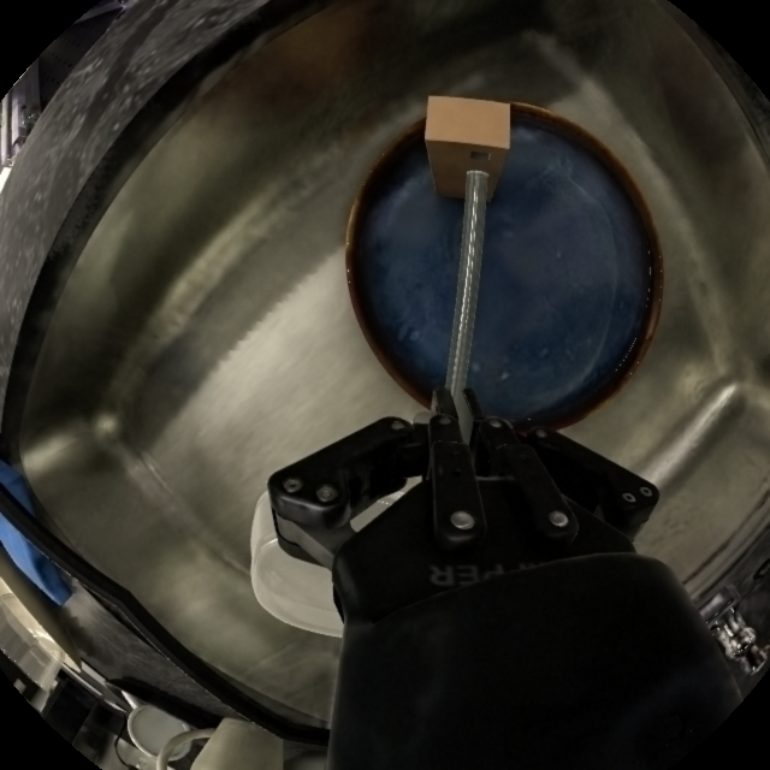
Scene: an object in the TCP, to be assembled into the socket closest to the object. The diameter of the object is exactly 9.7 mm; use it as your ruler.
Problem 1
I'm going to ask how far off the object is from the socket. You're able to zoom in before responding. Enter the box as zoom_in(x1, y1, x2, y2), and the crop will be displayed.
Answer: zoom_in(410, 120, 540, 250)
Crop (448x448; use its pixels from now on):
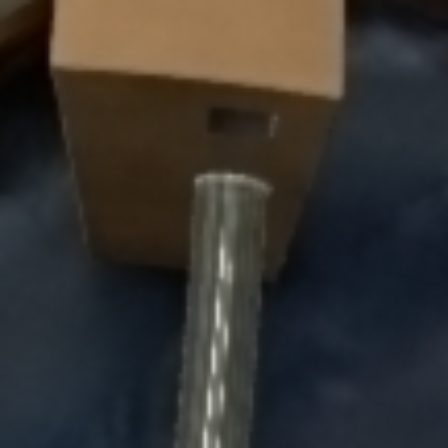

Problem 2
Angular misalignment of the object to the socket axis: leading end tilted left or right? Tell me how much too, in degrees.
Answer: left, 1°

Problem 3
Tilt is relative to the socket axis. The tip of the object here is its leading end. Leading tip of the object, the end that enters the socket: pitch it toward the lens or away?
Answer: Away

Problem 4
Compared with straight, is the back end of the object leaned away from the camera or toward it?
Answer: Away from the camera

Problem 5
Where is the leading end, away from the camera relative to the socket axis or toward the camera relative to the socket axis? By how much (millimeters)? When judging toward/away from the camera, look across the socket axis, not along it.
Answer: toward, 6.6 mm

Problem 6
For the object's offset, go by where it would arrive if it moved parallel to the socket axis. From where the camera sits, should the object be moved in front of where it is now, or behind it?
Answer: behind
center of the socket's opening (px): x=231, y=184
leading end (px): x=230, y=184
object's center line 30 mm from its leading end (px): x=216, y=390
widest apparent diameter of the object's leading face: 72 px
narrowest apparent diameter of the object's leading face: 21 px
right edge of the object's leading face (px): x=266, y=188
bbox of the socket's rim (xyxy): [190, 168, 271, 199]
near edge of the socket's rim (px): x=232, y=169
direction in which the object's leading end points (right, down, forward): [0.07, -0.94, -0.34]
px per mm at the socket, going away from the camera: 2.5
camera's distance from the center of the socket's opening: 17.3 cm
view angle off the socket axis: 67°
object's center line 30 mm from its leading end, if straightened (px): x=214, y=386
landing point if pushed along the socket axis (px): x=232, y=166
